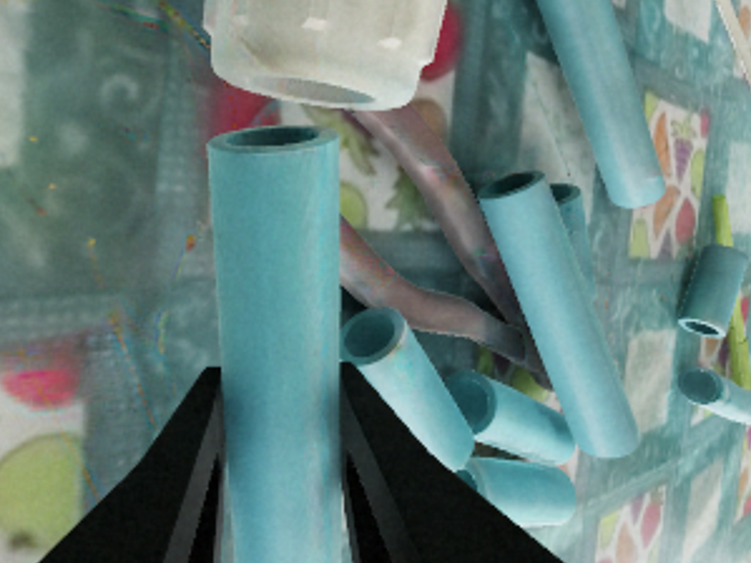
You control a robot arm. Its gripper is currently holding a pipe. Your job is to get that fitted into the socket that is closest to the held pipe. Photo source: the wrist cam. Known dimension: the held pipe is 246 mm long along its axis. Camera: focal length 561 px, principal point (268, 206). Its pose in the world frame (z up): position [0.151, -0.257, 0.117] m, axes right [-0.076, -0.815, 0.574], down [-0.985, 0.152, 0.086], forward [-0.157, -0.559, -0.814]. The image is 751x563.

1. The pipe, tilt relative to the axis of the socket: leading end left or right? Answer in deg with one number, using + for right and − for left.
-10.5

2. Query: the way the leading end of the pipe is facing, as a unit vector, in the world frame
[0.99, 0.03, 0.12]

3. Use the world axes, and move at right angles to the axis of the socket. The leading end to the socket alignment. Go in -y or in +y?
-y

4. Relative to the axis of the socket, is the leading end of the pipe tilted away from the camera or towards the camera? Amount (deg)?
13.4° towards

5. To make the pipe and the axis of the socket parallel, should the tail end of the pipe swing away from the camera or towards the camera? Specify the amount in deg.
13.4° towards

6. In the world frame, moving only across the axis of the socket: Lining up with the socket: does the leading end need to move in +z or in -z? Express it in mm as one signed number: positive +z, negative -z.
-4.2

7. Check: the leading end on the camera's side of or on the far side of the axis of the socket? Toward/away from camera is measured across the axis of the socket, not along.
Camera's side

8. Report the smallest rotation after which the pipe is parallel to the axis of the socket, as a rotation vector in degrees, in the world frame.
[2, 4, -16]

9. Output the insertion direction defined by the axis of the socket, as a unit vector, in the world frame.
[0.97, -0.25, 0.05]
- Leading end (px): (273, 132)
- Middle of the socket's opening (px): (310, 91)
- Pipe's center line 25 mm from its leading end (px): (277, 278)
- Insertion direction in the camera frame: [0.16, -0.99, -0.05]
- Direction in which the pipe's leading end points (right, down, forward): [-0.03, -0.96, -0.28]

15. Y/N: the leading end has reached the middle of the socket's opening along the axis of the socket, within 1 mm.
No
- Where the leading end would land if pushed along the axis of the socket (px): (281, 78)
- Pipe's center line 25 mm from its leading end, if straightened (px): (247, 287)
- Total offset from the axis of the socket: 10.2 mm
